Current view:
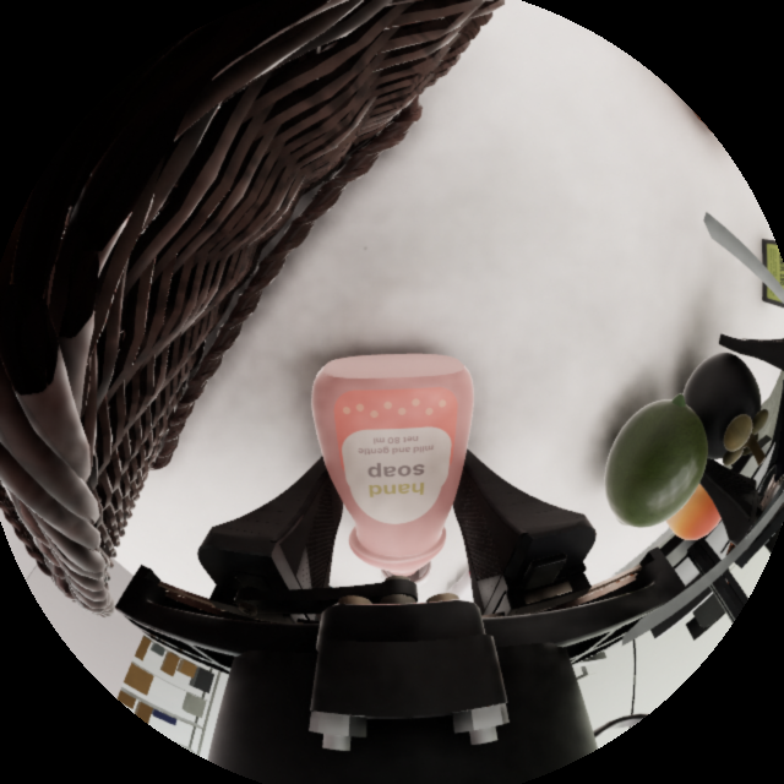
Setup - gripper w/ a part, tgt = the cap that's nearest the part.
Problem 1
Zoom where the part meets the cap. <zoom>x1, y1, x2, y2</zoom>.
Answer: <zoom>340, 470, 510, 640</zoom>
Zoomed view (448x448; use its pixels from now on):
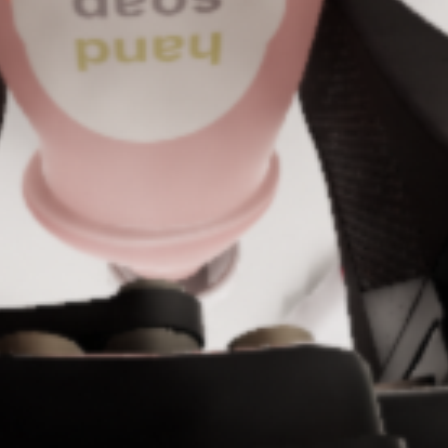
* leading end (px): [165, 243]
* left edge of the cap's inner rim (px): [113, 245]
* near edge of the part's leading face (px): [164, 281]
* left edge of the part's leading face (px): [118, 242]
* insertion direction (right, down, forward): [0.02, 0.93, 0.37]
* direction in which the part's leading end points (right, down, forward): [0.02, 0.92, 0.38]
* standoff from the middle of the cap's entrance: 3.4 mm
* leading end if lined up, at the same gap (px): [173, 238]
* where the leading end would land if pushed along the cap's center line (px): [164, 251]
